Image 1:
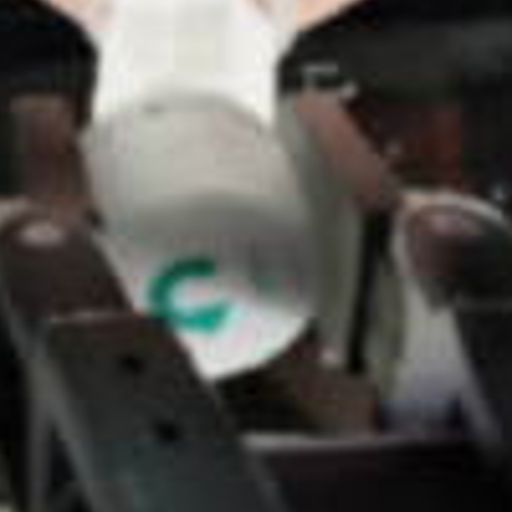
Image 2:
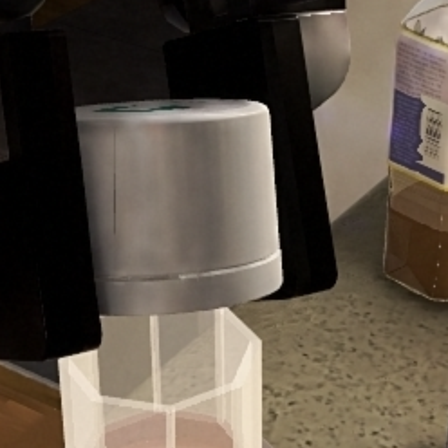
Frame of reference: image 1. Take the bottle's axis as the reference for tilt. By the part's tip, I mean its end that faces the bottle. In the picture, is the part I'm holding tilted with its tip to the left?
Yes

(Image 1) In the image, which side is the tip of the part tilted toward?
Left

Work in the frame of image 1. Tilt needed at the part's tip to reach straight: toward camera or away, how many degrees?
Toward, 19°
